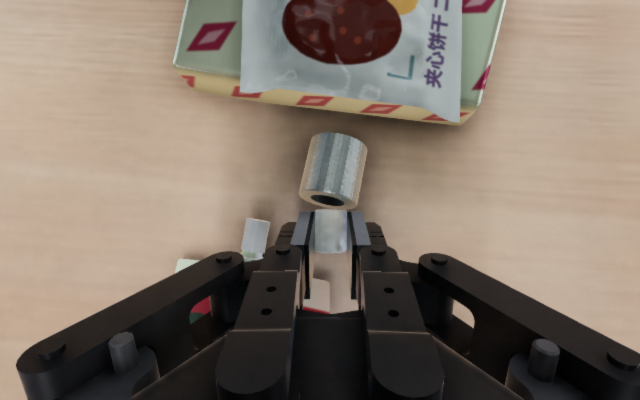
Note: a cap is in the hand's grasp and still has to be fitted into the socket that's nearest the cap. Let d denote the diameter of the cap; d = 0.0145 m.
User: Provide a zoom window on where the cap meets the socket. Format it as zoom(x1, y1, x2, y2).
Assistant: zoom(280, 170, 380, 270)
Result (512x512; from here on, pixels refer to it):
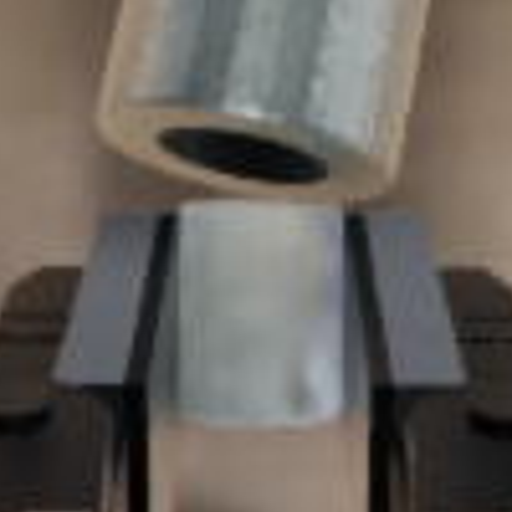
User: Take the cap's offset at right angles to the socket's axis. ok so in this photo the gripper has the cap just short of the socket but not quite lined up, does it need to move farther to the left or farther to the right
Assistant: farther to the left
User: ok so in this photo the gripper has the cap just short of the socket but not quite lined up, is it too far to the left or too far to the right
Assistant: too far to the right
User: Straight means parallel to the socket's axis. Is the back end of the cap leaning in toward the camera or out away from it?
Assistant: away
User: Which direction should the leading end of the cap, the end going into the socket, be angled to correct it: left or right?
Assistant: right
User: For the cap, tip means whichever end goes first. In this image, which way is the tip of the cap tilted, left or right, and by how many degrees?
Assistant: Left, 11 degrees
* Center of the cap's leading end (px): (260, 203)
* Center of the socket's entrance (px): (243, 157)
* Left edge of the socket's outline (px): (156, 138)
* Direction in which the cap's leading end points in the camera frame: [0.01, -1.00, 0.00]
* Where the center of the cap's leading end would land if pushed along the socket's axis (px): (267, 166)
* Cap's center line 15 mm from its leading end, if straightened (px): (225, 369)
